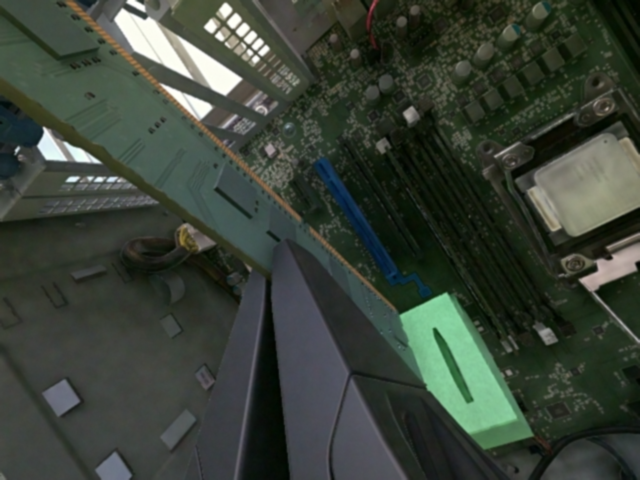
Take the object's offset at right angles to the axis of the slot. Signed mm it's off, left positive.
7 mm

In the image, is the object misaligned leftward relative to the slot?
Yes

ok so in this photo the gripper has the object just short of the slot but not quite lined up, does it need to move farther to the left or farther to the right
farther to the right
